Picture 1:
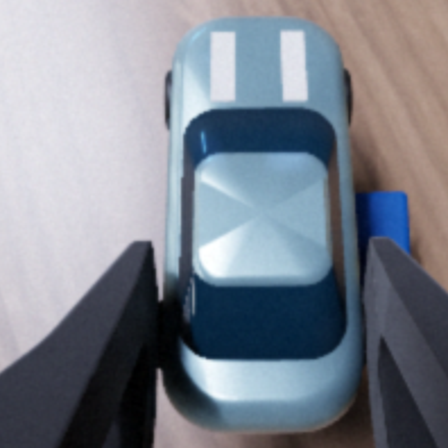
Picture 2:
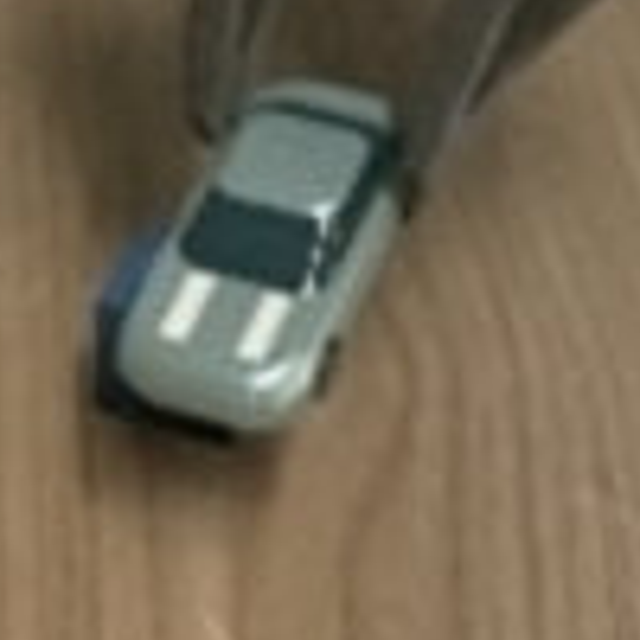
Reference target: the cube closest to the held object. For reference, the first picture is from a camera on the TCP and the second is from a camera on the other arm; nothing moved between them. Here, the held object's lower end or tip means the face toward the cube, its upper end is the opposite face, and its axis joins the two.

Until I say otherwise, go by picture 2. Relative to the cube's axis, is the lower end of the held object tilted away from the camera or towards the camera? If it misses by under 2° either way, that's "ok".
away
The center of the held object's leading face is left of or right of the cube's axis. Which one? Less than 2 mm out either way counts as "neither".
right
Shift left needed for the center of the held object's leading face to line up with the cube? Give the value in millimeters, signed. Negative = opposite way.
13.2
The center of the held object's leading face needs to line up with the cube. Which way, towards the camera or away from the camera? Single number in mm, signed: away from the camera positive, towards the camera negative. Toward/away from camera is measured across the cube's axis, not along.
9.8
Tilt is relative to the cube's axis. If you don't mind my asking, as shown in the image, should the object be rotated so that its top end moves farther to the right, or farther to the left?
Its top end should move 4° farther to the right.
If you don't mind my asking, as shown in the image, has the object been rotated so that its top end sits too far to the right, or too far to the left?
Its top end sits 4° too far to the left.
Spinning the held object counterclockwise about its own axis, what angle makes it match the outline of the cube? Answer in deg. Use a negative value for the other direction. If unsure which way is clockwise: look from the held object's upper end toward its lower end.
1
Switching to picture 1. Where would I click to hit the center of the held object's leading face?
(259, 222)
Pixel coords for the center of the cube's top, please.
(344, 259)
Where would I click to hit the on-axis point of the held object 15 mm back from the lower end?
(260, 186)
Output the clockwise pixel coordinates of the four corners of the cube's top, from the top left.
(271, 191), (409, 188), (416, 327), (275, 332)
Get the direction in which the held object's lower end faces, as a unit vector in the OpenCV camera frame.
[0.02, 0.47, 0.88]
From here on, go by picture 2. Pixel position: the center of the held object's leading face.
(277, 274)
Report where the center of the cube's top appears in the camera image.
(194, 277)
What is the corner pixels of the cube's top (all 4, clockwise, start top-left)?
(148, 219), (294, 258), (243, 339), (91, 298)
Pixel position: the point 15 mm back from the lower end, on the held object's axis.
(277, 211)
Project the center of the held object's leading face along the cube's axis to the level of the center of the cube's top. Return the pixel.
(273, 320)
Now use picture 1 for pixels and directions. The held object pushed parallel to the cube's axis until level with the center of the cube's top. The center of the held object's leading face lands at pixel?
(259, 231)
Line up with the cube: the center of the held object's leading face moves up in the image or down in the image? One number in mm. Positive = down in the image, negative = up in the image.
5.4
